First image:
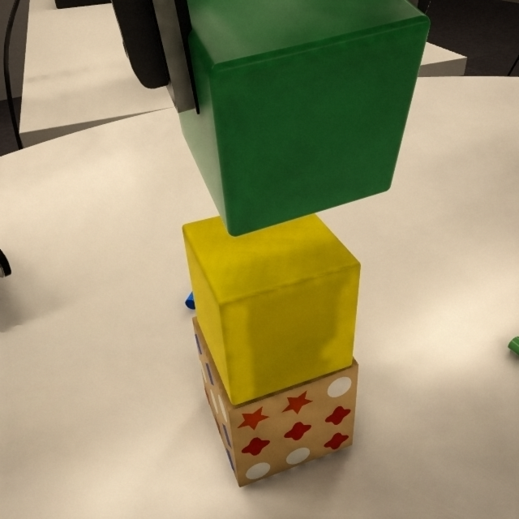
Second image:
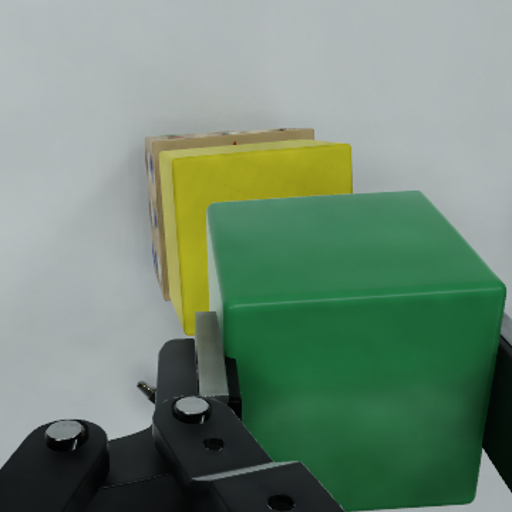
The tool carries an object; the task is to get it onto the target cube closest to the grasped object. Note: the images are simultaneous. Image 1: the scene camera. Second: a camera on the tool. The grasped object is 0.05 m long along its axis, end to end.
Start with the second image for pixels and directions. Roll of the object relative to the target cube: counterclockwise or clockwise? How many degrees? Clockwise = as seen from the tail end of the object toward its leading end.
1 degree clockwise

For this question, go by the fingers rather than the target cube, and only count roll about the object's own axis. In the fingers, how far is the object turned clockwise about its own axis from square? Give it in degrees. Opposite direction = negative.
-2

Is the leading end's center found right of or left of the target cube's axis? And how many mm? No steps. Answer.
4.1 mm right

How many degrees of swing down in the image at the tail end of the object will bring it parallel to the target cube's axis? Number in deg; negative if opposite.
-15

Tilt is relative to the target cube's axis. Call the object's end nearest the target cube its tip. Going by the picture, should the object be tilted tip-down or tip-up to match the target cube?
tip-down

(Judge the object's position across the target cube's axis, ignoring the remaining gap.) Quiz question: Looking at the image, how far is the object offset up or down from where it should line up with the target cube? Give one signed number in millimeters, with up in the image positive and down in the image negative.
-7.0 mm

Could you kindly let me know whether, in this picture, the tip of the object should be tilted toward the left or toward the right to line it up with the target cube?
The tip should be tilted toward the left.

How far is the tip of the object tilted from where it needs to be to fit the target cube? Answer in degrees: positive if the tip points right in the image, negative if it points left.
+3°
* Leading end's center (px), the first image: (280, 161)
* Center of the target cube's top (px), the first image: (265, 241)
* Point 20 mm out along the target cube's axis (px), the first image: (262, 191)
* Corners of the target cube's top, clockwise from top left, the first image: (180, 223), (300, 194), (363, 263), (219, 304)
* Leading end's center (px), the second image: (311, 290)
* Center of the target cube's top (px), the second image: (267, 241)
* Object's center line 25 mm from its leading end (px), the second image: (333, 343)
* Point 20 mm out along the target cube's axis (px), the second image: (283, 253)
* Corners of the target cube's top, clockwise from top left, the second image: (170, 157), (353, 142), (357, 320), (184, 337)
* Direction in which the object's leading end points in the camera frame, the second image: [-0.03, -0.46, 0.89]
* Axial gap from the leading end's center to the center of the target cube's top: 33.2 mm
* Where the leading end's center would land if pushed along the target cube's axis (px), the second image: (281, 266)
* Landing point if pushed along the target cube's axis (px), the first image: (282, 250)

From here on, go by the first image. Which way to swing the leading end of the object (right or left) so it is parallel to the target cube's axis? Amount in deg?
1 degree right
